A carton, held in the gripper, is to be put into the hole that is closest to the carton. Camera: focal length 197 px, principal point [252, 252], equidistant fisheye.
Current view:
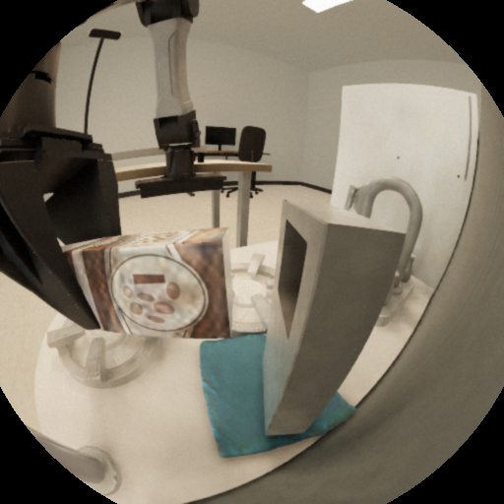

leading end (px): [229, 276]
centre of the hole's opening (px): [288, 273]
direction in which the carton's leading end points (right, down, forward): [1.00, -0.05, 0.05]
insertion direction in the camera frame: [1.00, 0.06, 0.01]
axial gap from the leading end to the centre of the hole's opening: 24 mm
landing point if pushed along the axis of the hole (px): [285, 279]
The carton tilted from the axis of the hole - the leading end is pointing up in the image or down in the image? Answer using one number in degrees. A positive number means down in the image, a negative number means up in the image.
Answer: -6
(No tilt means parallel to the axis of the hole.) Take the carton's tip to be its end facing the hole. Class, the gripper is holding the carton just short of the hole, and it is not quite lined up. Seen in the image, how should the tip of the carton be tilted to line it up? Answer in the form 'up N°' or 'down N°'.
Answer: down 6°
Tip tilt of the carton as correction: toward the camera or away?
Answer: As correction, the tip should be tilted 2° toward the camera.
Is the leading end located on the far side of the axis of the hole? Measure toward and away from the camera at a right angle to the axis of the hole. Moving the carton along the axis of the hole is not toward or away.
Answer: yes
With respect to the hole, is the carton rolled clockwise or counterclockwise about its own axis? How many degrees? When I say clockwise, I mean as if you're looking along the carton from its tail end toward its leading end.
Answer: counterclockwise, 7°
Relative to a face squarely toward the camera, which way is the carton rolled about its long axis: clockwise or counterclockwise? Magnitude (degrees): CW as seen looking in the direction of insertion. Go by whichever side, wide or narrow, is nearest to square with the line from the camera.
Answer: clockwise, 20°
